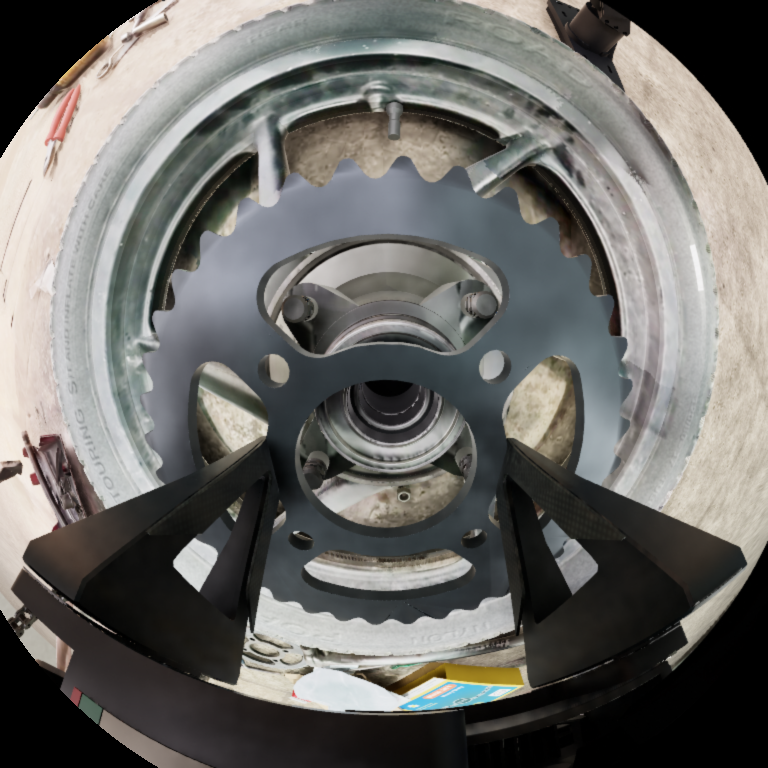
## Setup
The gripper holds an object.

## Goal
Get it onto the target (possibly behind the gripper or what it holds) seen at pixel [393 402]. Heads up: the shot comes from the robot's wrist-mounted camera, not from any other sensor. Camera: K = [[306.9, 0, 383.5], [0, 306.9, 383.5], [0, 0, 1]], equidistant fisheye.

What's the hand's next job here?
Move the object 3.5 mm right and 18.2 mm towards the camera. Then slide it straight on.
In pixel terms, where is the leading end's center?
(385, 461)
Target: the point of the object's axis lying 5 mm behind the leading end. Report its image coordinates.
(385, 468)
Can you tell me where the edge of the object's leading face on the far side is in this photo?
(396, 617)
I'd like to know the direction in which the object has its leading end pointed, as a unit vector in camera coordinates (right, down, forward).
[0.01, -0.25, 0.97]
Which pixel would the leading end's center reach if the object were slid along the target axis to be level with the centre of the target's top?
(385, 451)
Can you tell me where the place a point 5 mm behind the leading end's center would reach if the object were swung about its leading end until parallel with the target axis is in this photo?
(386, 468)
